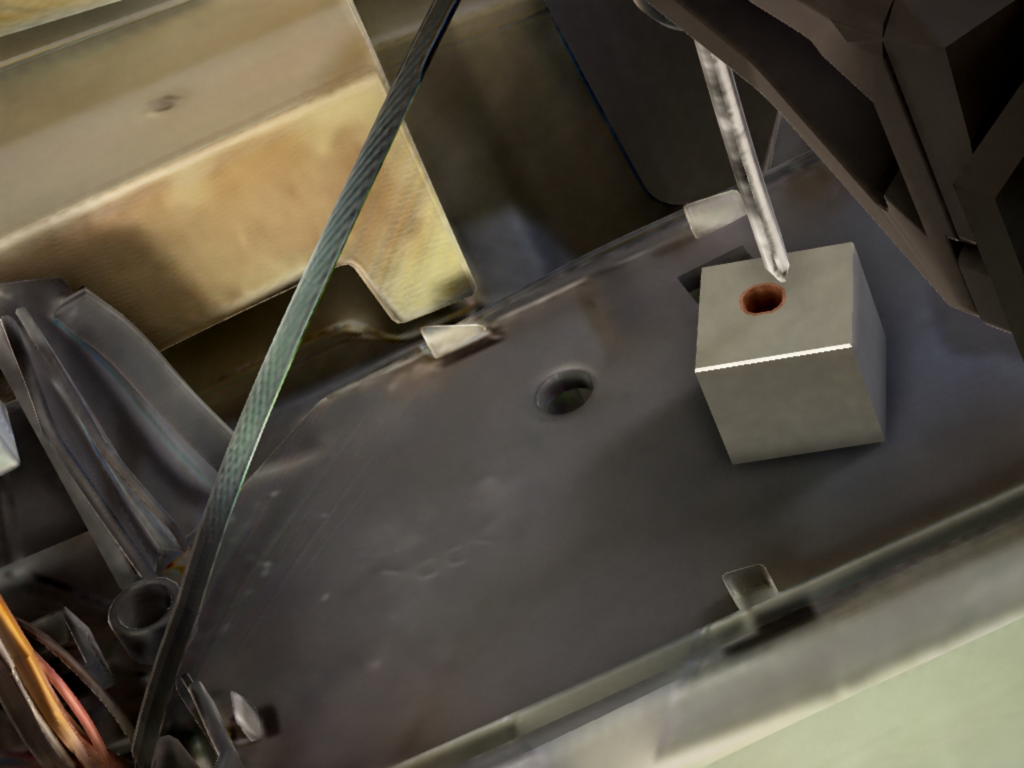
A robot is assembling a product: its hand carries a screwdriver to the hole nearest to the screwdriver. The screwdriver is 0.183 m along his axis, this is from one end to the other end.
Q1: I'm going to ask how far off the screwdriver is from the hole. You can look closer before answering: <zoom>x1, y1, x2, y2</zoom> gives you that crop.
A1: <zoom>680, 150, 900, 370</zoom>
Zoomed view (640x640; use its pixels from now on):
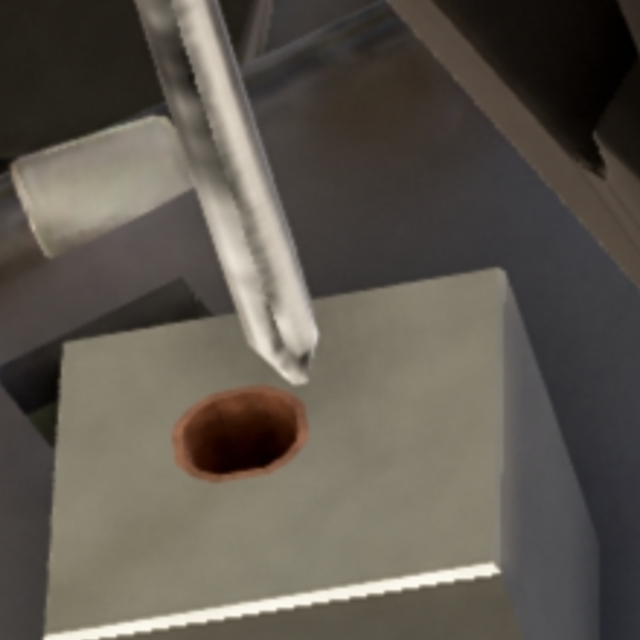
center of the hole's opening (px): (240, 433)
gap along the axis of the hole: 3 mm
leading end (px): (298, 379)
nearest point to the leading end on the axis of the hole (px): (227, 401)
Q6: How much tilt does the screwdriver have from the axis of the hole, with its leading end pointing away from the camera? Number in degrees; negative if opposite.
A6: 15
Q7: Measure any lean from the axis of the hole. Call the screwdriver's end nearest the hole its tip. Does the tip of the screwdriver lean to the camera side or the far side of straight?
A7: It leans to the far side, by 15°.
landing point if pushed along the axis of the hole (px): (310, 412)
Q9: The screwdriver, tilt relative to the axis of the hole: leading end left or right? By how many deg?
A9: left, 1°
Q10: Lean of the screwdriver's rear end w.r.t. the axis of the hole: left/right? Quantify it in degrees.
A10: right, 1°
